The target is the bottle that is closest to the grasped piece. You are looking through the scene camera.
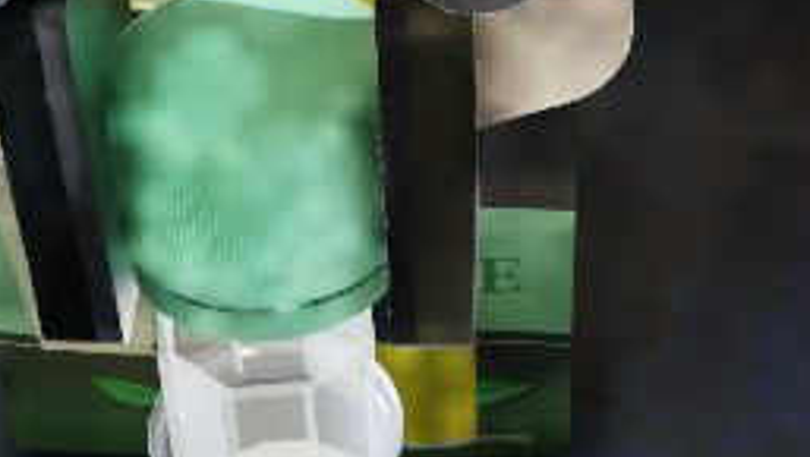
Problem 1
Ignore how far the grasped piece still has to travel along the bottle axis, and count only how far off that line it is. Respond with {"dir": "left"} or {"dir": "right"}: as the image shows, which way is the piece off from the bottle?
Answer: {"dir": "right"}
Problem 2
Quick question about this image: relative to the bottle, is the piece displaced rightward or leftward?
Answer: It's displaced rightward.
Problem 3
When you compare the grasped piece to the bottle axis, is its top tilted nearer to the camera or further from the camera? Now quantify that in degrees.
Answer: 3° further
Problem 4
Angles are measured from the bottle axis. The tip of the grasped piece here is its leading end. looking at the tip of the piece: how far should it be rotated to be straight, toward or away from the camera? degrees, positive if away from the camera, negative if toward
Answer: +3°
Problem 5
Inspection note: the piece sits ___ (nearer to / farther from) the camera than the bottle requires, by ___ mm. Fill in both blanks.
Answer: Farther from, 3 mm
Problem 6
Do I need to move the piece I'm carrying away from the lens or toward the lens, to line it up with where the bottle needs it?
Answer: I need to move it toward the lens.
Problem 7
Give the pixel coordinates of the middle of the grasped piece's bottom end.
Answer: [270, 245]
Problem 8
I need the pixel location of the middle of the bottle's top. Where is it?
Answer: [264, 316]
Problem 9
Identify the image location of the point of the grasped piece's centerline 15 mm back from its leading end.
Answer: [257, 111]
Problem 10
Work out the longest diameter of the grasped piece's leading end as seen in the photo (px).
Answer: 279
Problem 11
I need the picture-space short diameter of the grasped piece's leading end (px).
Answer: 183
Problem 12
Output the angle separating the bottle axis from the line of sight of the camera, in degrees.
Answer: 44
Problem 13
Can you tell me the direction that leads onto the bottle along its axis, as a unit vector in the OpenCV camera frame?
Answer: [0.03, 0.76, 0.65]
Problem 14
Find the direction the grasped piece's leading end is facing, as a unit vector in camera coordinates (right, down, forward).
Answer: [0.03, 0.79, 0.61]
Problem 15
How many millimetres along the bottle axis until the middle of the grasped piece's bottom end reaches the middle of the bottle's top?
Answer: 6 mm
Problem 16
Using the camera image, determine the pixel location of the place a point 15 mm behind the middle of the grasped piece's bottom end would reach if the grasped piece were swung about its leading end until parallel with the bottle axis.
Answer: [257, 117]
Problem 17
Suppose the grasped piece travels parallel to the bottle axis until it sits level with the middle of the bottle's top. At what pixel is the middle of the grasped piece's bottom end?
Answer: [275, 293]
